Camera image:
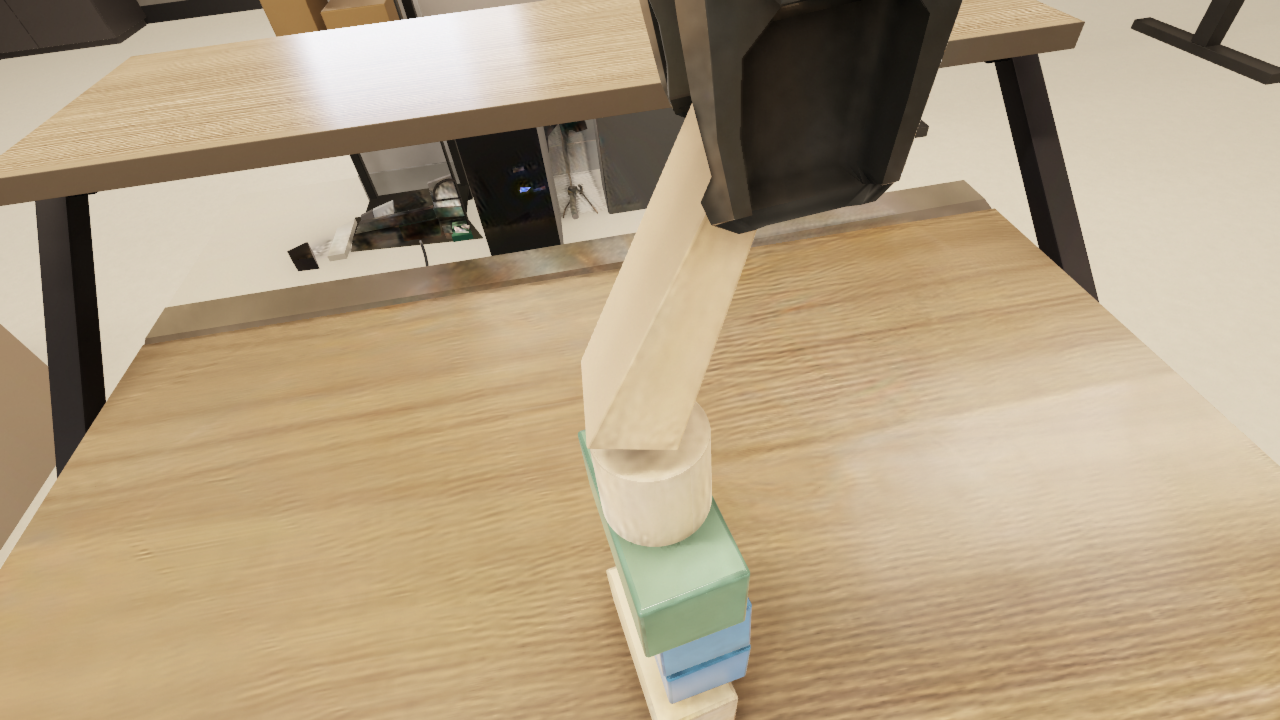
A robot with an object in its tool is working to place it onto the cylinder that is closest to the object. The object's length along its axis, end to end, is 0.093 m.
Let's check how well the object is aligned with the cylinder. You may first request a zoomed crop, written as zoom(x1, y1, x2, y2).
zoom(440, 80, 860, 500)
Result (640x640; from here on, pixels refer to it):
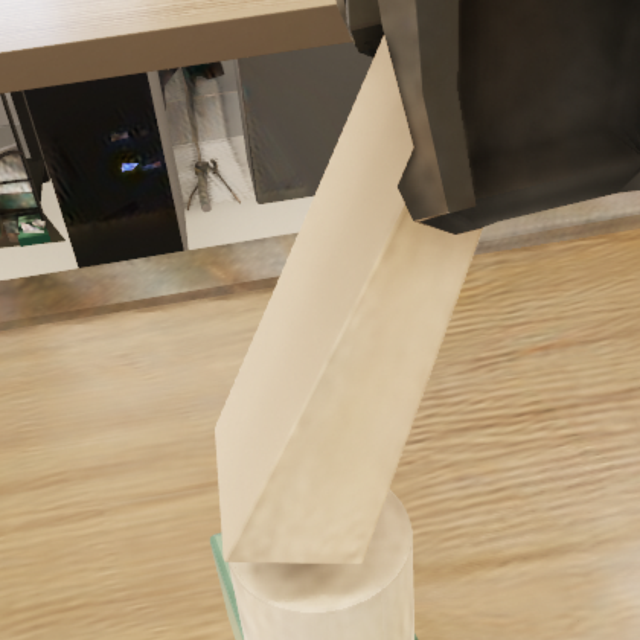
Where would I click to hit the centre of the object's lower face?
[277, 496]
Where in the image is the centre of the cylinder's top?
[318, 532]
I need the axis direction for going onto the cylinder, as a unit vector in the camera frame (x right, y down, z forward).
[0.08, 0.70, 0.71]
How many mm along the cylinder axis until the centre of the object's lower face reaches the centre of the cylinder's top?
7 mm
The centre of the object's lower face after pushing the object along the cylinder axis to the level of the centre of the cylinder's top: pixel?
[282, 526]
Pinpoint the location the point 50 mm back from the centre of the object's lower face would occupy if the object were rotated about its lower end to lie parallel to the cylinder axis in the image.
[233, 216]
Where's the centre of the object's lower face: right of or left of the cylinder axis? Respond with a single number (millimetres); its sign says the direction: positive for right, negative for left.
-6
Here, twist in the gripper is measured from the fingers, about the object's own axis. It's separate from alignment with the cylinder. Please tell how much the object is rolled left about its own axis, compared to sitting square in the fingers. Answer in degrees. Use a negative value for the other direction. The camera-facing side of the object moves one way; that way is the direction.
3
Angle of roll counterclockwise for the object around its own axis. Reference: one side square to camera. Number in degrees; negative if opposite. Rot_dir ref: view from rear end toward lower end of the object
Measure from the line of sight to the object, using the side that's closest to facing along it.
21
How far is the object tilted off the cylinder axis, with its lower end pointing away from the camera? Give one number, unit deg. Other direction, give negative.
-1
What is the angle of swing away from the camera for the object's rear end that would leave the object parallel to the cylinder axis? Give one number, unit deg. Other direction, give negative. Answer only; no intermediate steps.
-1
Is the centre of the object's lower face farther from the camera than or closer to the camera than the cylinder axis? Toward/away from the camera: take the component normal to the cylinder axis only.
farther
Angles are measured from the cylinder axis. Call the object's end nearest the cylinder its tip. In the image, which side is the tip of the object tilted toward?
Left
